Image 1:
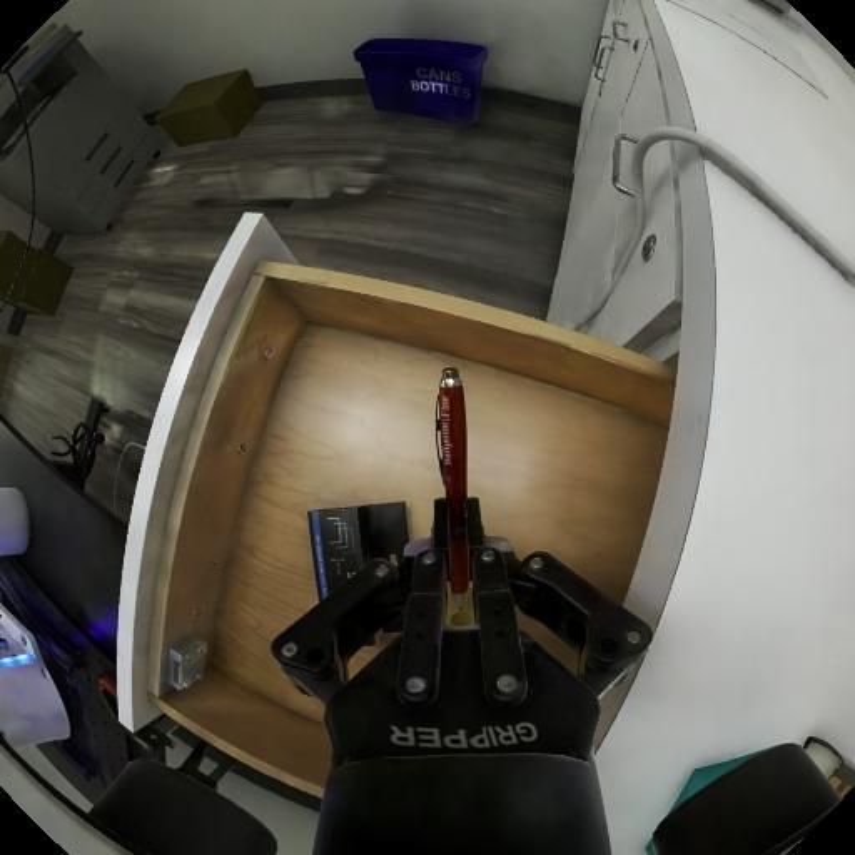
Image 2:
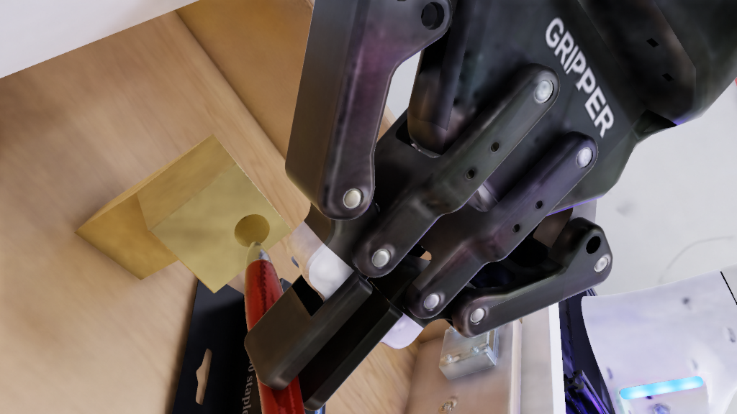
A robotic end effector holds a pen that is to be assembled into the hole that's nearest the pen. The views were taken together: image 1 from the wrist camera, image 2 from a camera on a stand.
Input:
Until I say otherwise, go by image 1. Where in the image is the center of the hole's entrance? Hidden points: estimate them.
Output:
(461, 620)
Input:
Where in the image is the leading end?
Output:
(460, 609)
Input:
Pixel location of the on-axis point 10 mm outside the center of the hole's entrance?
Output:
(460, 611)
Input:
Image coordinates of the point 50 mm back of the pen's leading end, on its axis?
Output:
(457, 535)
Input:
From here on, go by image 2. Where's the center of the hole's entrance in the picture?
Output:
(252, 230)
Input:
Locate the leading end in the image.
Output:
(255, 245)
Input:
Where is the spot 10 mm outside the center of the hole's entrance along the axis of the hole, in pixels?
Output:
(259, 242)
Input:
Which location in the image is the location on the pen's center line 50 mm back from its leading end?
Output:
(272, 343)
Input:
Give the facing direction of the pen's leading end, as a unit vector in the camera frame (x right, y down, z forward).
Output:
[-0.26, -0.53, 0.81]
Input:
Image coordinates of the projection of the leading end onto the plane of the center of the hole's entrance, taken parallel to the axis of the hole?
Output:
(249, 235)
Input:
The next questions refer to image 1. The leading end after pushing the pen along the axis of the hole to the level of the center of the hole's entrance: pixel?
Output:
(460, 618)
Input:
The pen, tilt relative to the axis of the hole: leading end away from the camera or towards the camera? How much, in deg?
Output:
Towards, 14°
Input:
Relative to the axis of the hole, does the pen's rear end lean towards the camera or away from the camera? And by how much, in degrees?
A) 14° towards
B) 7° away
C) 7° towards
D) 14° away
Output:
D
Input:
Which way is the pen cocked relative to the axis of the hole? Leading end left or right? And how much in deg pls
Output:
Left, 1°
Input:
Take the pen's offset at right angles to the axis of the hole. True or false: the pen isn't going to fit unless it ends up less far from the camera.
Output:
True
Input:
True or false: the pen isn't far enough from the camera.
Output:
False
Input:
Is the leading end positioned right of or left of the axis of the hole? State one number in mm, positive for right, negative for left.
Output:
-0.2
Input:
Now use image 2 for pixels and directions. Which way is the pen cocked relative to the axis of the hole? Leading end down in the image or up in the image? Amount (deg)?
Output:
Up, 8°
